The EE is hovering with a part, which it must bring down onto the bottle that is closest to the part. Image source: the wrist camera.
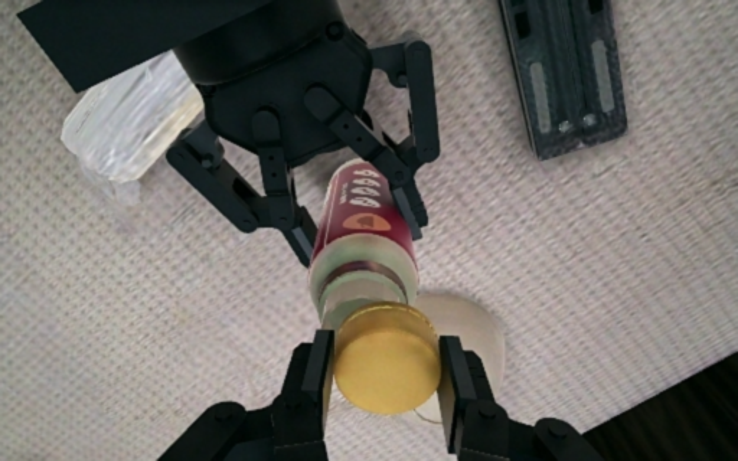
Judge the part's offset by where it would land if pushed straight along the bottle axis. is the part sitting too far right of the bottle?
yes
